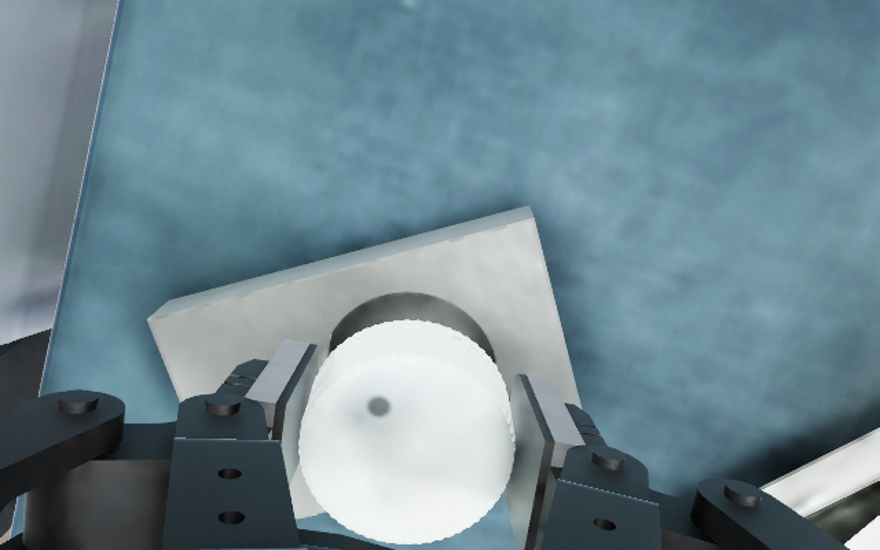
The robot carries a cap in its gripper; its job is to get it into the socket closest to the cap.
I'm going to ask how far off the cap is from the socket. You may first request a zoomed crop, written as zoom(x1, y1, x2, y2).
zoom(270, 120, 700, 550)
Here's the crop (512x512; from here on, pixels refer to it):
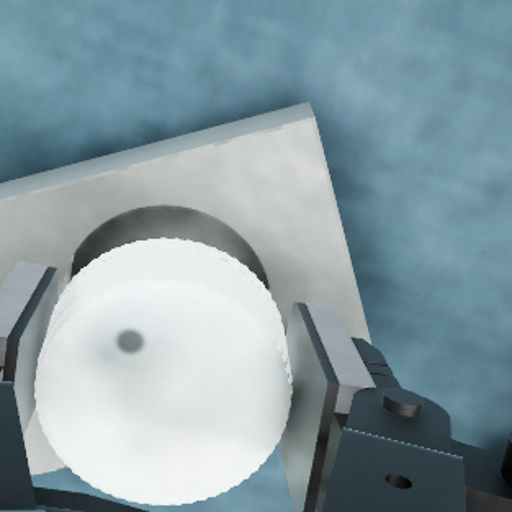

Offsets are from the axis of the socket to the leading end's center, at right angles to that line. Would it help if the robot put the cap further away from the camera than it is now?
Yes

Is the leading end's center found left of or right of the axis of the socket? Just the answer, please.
Right

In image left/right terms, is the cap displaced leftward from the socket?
No
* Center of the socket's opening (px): (166, 305)
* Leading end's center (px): (166, 345)
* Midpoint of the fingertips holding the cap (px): (167, 350)
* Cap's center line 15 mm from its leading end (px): (163, 391)
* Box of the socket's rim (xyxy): [62, 205, 271, 398]
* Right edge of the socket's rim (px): (269, 322)
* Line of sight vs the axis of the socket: 24 degrees
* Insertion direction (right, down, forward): [0.03, -0.29, 0.96]
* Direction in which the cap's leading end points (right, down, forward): [-0.01, -0.32, 0.95]
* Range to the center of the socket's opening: 18.5 cm
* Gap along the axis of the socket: 23 mm
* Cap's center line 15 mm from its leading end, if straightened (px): (159, 388)
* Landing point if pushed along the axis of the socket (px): (175, 292)
